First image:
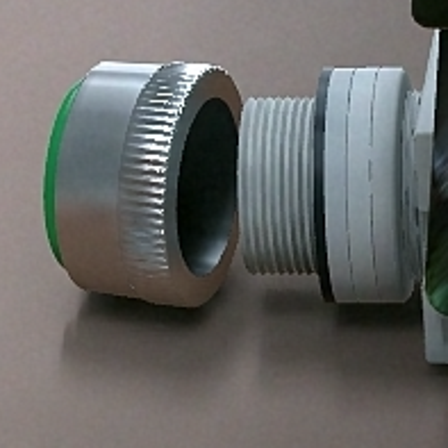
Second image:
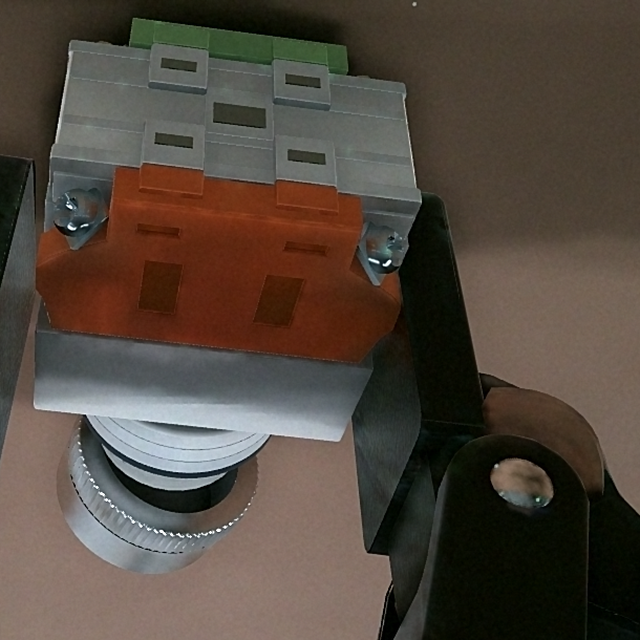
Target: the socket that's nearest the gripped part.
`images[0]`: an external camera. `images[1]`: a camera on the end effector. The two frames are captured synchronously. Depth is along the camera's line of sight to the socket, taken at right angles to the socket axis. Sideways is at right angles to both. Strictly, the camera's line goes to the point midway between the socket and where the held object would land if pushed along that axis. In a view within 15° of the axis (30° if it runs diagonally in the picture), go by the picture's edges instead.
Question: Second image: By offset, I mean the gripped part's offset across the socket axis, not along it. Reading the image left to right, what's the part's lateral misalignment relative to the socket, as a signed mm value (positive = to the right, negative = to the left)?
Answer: -1.7 mm
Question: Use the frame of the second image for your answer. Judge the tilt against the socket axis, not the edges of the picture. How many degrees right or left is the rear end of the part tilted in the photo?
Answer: 12.1° left.
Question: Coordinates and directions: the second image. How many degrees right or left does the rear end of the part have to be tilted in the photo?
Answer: 12.1° right.
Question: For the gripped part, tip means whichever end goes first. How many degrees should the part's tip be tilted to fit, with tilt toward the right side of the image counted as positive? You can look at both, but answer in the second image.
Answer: -12.1°
